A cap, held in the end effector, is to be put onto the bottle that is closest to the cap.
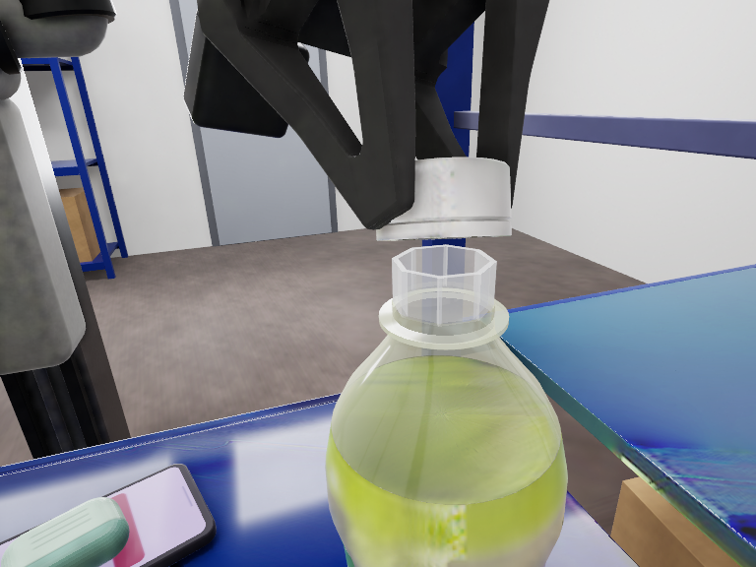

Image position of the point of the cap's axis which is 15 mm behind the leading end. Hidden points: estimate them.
(441, 173)
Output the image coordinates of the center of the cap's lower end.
(442, 238)
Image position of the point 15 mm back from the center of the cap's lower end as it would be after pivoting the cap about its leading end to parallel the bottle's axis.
(444, 172)
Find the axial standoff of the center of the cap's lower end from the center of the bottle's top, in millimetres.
5 mm
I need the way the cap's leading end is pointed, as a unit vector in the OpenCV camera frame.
[0.04, 1.00, 0.08]
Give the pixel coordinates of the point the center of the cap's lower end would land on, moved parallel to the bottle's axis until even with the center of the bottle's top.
(442, 260)
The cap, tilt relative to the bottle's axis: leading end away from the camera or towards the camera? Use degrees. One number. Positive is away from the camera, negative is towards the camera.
-17
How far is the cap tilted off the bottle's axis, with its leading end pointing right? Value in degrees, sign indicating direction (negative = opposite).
3
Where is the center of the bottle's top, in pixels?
(443, 259)
